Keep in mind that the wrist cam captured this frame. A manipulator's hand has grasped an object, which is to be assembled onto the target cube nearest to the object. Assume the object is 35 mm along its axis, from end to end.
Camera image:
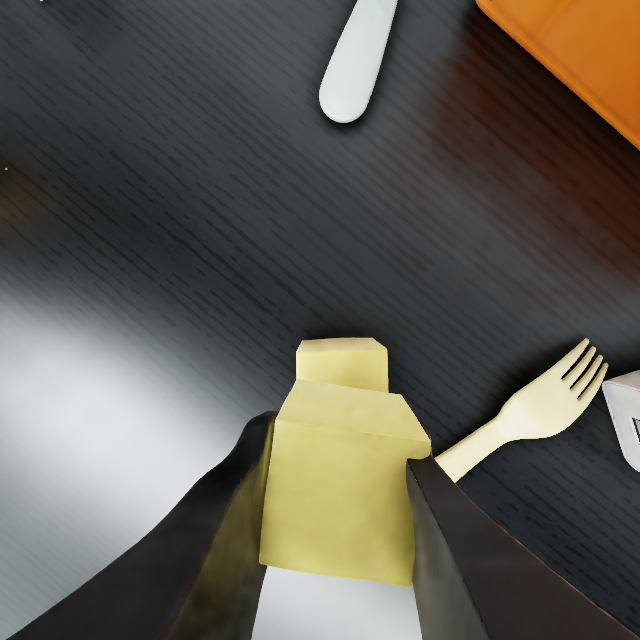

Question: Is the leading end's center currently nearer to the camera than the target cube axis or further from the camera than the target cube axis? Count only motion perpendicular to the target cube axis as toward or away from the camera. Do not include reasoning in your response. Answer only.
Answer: Further

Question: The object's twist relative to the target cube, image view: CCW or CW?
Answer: CW

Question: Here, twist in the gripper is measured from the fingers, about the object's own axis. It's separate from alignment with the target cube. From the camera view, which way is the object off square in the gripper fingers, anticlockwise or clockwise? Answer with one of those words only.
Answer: clockwise

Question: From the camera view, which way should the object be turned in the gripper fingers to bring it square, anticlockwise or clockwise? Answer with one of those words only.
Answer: anticlockwise

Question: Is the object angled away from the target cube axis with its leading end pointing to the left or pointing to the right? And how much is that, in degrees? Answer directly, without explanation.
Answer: 1.3 degrees right

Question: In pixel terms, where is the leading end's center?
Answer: [342, 436]

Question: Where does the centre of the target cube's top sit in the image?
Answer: [342, 395]

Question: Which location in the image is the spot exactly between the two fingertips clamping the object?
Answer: [339, 439]

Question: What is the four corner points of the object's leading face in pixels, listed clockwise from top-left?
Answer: [296, 378], [404, 394], [388, 494], [283, 477]

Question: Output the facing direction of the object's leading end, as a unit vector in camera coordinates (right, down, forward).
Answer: [0.06, -0.07, 1.00]

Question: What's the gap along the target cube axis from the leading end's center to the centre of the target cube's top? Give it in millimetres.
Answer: 16.9 mm

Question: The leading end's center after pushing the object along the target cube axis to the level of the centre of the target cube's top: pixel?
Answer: [341, 417]

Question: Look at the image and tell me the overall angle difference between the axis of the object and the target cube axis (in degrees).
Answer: 1.3
